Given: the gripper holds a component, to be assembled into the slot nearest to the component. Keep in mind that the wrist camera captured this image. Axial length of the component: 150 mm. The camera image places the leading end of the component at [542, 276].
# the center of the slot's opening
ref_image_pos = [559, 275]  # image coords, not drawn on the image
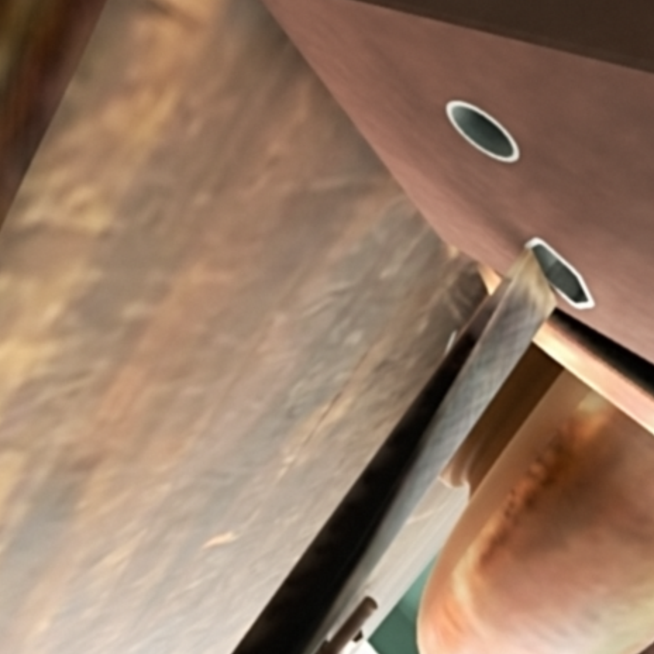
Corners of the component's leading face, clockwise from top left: [523, 245], [532, 249], [559, 304], [551, 301]
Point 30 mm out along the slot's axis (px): [425, 430]
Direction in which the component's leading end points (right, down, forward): [0.60, -0.79, 0.09]
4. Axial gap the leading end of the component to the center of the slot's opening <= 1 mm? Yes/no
Yes
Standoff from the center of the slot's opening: 0.9 mm
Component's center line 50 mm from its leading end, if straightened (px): [329, 523]
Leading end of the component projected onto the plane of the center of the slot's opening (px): [546, 272]
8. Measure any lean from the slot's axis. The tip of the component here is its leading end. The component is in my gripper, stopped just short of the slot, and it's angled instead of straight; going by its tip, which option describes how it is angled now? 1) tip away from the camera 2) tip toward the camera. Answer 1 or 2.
1
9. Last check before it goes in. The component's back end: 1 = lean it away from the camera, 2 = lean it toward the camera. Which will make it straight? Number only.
1
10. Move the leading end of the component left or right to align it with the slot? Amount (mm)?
Right, 1.7 mm
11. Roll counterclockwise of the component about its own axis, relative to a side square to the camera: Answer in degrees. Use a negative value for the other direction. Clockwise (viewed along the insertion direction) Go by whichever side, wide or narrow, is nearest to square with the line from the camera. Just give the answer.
28
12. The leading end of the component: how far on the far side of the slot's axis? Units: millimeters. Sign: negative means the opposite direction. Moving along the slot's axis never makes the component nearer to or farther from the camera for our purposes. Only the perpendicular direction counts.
2.8
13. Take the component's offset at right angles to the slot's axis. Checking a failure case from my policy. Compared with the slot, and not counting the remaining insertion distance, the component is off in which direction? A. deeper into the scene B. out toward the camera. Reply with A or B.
A
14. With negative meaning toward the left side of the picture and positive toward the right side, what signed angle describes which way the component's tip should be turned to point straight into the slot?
+5°
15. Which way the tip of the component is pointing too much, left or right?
It points too much to the left.
